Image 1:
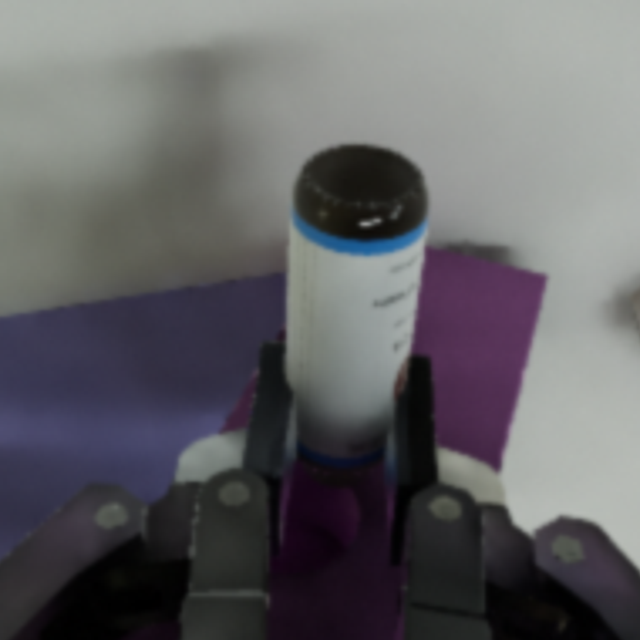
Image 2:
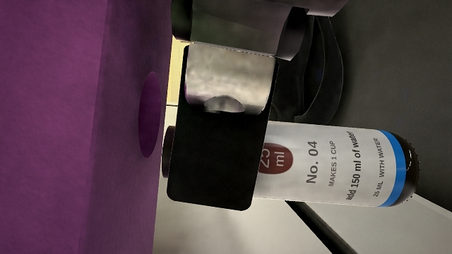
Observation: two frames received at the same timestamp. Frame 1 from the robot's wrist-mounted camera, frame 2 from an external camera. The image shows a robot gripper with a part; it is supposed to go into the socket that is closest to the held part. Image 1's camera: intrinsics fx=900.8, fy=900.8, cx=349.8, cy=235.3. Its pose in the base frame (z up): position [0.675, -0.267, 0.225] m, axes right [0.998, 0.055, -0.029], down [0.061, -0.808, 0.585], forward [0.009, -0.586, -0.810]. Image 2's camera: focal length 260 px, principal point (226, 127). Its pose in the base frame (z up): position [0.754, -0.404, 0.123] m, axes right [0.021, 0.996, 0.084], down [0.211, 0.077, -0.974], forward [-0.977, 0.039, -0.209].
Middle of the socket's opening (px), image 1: (291, 513)
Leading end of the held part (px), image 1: (338, 457)
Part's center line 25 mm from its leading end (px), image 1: (345, 373)
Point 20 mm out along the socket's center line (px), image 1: (293, 449)
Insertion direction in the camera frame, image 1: [-0.05, 0.81, 0.59]
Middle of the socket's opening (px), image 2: (151, 115)
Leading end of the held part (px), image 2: (167, 151)
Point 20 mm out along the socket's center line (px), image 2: (211, 119)
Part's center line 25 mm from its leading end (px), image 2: (248, 157)
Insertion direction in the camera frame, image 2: [-1.00, -0.08, -0.04]
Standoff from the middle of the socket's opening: 7.5 mm
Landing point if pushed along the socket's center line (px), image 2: (142, 149)
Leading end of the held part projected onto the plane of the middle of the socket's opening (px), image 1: (336, 480)

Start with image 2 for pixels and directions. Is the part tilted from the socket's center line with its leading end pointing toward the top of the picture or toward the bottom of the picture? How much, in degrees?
0.3° up

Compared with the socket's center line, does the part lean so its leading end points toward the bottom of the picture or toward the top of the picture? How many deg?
0.3° up

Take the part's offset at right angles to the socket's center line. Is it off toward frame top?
No

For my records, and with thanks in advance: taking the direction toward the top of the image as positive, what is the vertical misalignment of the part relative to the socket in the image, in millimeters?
-11.2 mm

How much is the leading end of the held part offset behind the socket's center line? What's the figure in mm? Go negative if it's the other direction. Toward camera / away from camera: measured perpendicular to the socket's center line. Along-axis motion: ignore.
-6.6

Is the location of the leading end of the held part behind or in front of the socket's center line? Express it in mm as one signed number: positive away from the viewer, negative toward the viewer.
-6.6

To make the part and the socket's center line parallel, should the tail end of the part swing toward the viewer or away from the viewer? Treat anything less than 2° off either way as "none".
none

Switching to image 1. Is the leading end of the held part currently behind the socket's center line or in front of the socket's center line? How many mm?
9.0 mm behind

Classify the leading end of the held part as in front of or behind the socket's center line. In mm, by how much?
9.0 mm behind
